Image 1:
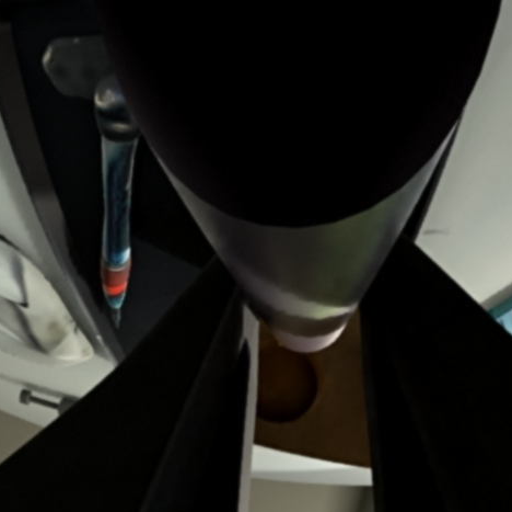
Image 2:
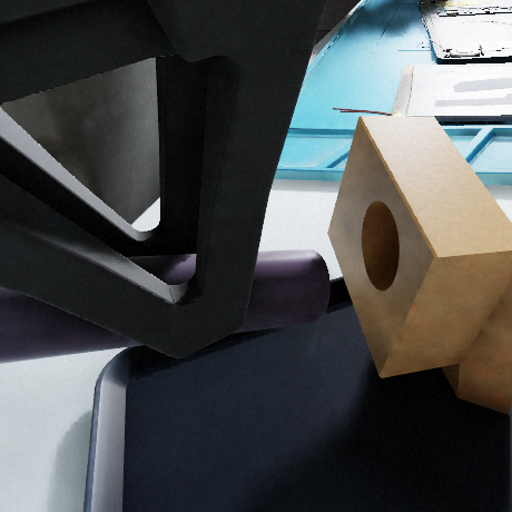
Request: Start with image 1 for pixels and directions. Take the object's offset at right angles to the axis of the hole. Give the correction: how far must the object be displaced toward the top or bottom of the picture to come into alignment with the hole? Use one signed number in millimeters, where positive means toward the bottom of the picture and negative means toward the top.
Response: +12.9 mm
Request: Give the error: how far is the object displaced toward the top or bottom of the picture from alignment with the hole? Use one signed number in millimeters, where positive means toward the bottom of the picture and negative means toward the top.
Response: -12.9 mm
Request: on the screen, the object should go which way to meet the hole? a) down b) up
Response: a
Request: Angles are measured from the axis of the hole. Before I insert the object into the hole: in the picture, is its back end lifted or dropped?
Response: Dropped
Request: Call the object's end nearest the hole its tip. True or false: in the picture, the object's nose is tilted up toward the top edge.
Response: True
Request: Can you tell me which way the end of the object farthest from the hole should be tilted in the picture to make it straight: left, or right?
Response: Right
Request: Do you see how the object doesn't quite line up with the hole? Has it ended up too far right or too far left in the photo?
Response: It's ended up too far right.
